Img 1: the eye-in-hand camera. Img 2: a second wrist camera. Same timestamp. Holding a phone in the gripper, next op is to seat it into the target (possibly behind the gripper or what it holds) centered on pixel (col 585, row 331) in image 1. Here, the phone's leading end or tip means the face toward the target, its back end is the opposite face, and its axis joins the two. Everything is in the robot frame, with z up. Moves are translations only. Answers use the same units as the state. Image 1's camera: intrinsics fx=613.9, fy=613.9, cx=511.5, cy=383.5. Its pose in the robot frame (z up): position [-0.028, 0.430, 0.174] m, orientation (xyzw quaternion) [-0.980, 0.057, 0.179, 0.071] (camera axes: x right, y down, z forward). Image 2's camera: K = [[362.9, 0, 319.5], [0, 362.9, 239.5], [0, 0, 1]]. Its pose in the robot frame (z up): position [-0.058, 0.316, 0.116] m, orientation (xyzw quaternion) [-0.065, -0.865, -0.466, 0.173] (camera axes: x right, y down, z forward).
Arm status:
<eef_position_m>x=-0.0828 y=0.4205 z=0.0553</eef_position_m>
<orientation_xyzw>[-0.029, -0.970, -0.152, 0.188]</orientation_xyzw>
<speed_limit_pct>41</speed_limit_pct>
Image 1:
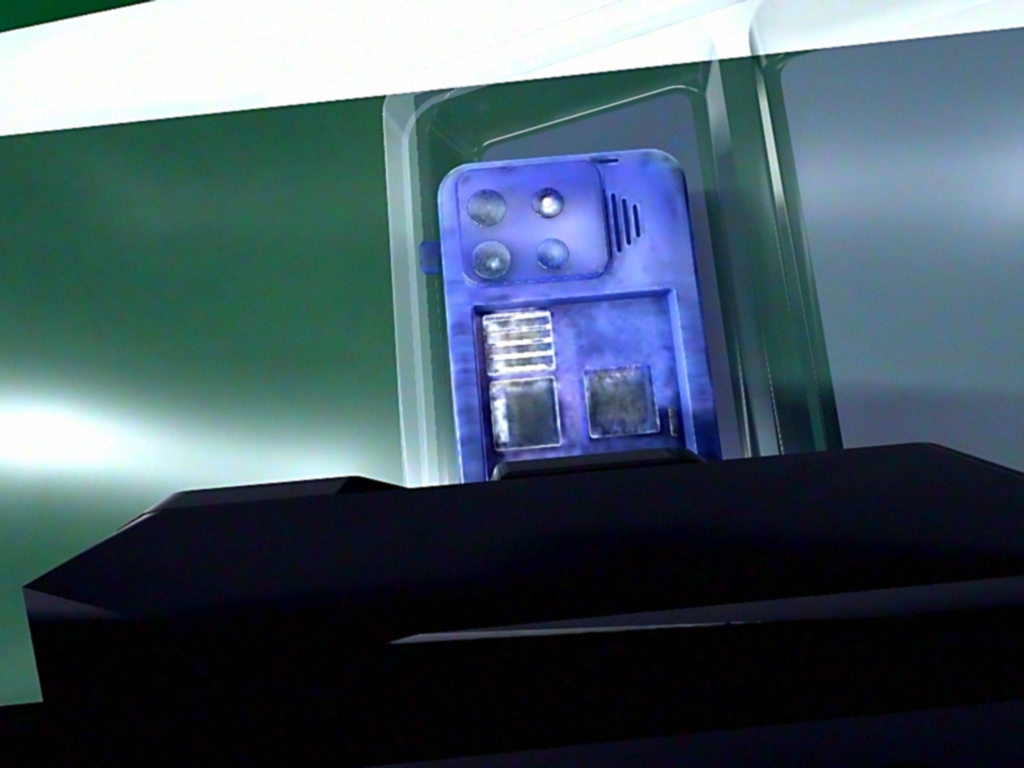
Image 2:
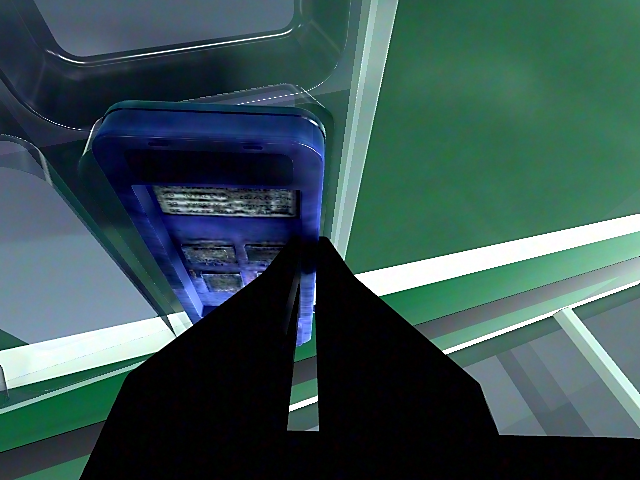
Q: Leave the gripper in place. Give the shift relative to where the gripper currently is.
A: x=0.0000 y=0.0000 z=0.0000
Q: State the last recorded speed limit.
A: 41%
